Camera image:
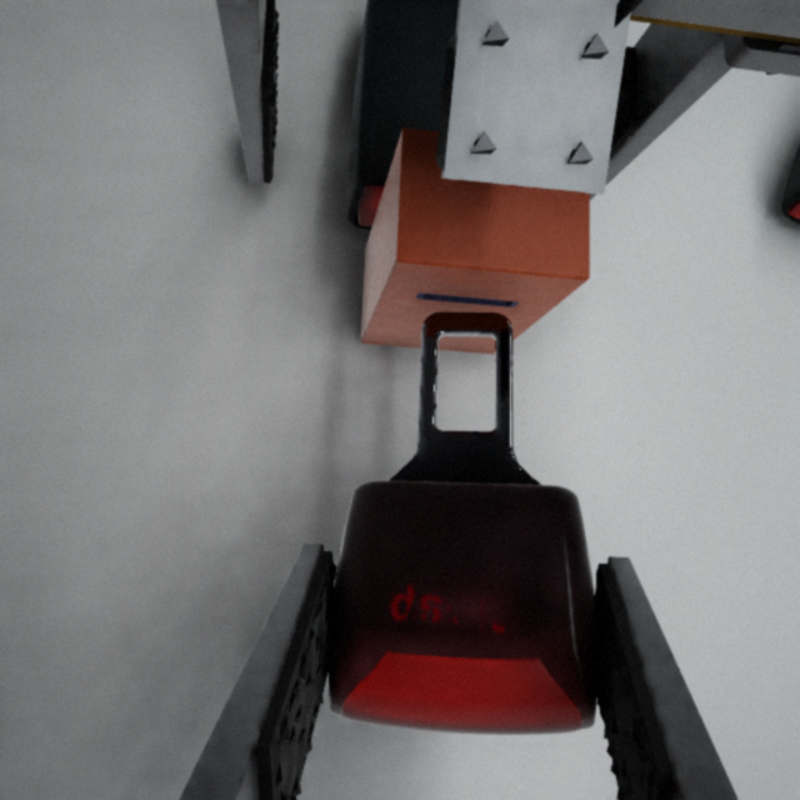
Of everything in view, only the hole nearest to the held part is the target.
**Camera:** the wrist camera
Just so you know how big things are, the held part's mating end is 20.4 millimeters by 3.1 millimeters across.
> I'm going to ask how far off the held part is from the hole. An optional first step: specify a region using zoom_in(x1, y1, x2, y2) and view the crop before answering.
zoom_in(280, 220, 690, 630)
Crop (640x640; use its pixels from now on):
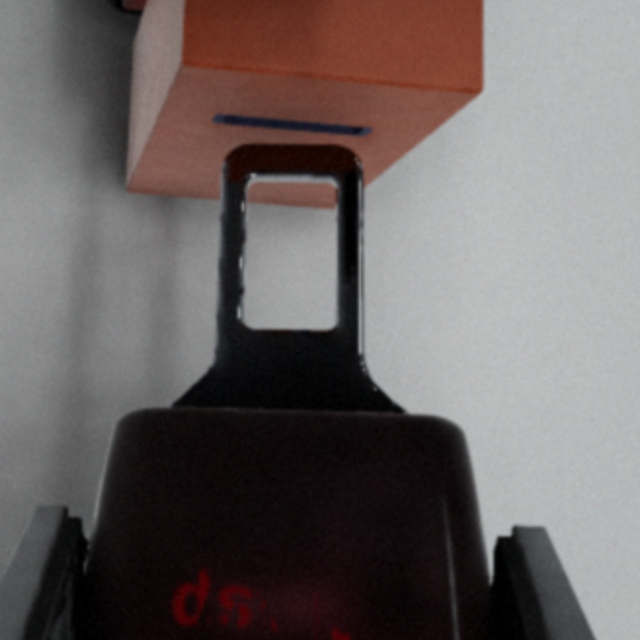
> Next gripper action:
Tilt the held part's tail end 9.5° to the far side, pivoting on its leading end. Roll it 12.9° clockwise, as seen from its tail end. Move the held part 4.8 mm to the far side. Then push it straight in.
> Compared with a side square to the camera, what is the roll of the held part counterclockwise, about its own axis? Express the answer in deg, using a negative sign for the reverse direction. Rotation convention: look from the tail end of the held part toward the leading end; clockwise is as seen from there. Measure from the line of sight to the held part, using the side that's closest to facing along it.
-0.6
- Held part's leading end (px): (292, 146)
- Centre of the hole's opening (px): (292, 125)
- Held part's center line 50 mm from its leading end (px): (286, 489)
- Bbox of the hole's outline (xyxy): [219, 115, 365, 135]
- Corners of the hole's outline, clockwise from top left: (225, 115), (365, 127), (357, 135), (219, 123)
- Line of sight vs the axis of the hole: 72.5°
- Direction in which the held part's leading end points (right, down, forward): [0.05, -0.94, 0.33]
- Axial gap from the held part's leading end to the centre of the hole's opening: 4.7 mm
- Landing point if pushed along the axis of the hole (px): (293, 115)
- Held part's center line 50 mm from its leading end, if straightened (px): (282, 494)
